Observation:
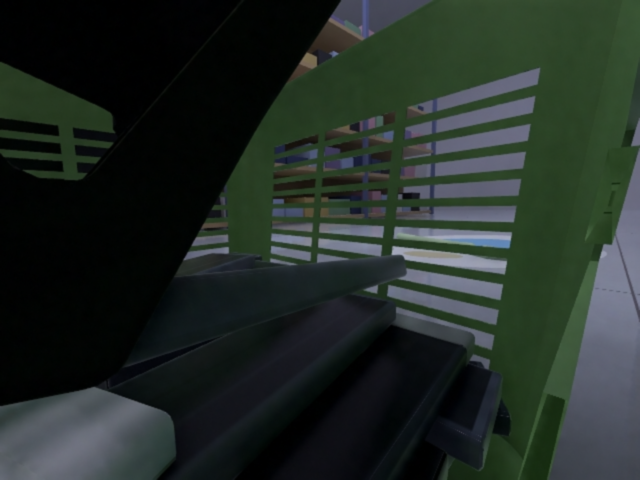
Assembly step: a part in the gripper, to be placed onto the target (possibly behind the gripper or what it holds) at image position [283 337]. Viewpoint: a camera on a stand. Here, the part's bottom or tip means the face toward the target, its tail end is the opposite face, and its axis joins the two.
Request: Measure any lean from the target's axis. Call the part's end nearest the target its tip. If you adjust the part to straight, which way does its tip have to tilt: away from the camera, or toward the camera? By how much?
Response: Away from the camera, 14 degrees
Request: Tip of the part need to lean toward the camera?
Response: No
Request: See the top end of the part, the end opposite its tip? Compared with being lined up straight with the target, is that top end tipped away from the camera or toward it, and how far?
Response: Away from the camera, 14 degrees.
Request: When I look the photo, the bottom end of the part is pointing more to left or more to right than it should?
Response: right
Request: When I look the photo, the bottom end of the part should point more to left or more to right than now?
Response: left
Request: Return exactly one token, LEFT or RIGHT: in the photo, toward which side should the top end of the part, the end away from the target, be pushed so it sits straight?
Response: RIGHT
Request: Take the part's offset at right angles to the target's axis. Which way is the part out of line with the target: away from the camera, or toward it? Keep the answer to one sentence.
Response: It is out of line toward the camera.
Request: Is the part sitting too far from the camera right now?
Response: No
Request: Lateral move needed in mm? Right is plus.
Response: -3 mm
